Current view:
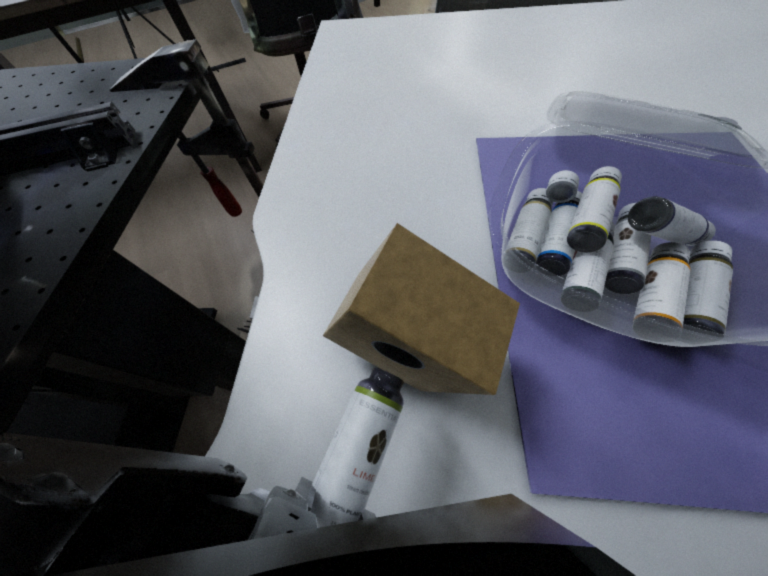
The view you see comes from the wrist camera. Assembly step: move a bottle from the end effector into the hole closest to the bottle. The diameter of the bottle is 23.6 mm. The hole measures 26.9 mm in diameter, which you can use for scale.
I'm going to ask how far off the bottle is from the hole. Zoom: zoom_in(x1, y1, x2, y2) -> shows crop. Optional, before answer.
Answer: zoom_in(260, 266, 570, 576)
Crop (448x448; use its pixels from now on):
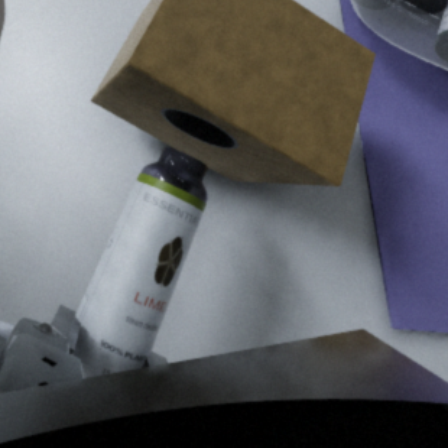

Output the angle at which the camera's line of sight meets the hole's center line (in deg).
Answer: 76°

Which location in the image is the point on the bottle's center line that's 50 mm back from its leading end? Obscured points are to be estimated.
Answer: (116, 323)

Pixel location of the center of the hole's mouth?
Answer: (198, 129)

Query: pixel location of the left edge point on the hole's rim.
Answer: (164, 112)

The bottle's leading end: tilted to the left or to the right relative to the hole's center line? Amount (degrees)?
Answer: Left, 1°

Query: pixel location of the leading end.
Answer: (185, 157)

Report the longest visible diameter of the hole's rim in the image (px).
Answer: 78 px

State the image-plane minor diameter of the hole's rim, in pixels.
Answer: 19 px

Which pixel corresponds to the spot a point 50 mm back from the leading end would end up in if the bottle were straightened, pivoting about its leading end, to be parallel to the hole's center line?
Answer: (112, 322)

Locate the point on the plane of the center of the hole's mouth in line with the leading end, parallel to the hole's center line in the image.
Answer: (198, 127)

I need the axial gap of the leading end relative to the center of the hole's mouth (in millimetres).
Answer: 11.2 mm

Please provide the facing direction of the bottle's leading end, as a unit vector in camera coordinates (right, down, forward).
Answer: [0.40, -0.82, 0.41]
